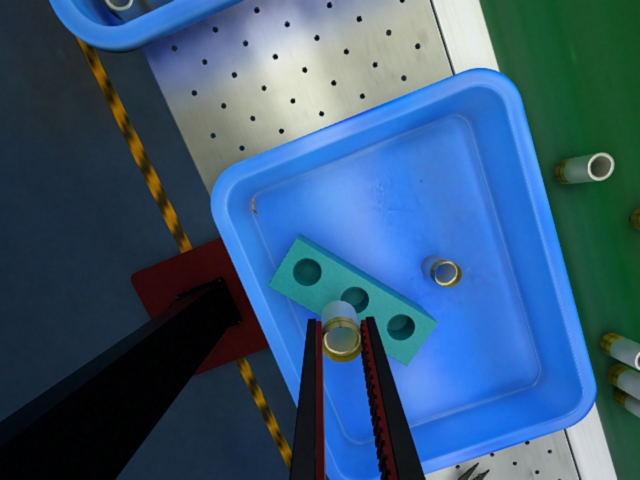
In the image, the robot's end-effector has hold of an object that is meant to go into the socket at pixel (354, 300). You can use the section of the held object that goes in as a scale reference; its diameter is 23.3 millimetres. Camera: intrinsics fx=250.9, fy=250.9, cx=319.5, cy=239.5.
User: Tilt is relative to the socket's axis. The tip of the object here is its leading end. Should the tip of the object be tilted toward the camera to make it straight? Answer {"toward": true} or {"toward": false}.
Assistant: {"toward": false}

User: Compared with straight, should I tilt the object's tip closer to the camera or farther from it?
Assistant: Farther from the camera.

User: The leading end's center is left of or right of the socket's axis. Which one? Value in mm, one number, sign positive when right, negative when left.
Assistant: -14.6

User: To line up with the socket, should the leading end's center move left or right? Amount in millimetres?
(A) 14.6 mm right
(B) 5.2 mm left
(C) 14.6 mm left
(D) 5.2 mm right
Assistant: A

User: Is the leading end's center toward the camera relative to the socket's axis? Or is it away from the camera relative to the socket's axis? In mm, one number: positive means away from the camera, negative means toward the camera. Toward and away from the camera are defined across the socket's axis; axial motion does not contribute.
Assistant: -9.8

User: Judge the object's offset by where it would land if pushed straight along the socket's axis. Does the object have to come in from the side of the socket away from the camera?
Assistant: No

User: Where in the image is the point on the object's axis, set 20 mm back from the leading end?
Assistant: (341, 333)

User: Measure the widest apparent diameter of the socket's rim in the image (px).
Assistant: 28

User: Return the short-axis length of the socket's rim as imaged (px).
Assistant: 27

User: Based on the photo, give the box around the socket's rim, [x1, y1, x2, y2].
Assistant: [340, 286, 368, 313]

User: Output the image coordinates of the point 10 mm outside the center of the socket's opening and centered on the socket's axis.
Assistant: (356, 304)

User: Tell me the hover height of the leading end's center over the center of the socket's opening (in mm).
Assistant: 42.7

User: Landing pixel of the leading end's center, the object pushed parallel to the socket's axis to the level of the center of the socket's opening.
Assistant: (335, 293)

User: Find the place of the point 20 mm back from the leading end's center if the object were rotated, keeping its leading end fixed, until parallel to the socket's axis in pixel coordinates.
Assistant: (341, 330)
